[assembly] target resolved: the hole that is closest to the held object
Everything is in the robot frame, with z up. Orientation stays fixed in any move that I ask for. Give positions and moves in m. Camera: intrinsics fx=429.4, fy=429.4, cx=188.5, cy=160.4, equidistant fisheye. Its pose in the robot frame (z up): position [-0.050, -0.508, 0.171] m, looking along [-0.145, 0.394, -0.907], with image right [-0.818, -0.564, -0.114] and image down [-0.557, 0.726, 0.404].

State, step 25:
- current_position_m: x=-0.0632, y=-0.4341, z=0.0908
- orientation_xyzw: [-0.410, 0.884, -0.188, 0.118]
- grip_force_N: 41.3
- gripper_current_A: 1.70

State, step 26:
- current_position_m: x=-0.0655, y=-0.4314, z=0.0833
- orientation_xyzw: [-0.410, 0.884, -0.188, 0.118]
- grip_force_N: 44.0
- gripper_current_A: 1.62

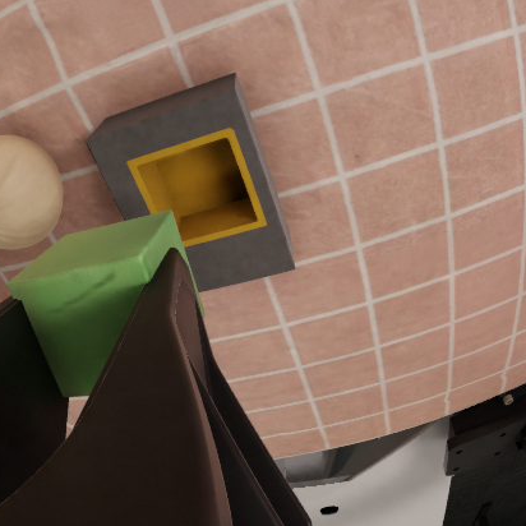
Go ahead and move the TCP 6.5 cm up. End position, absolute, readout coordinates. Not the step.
x=-0.0655, y=-0.4314, z=0.1483
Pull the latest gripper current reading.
1.62 A
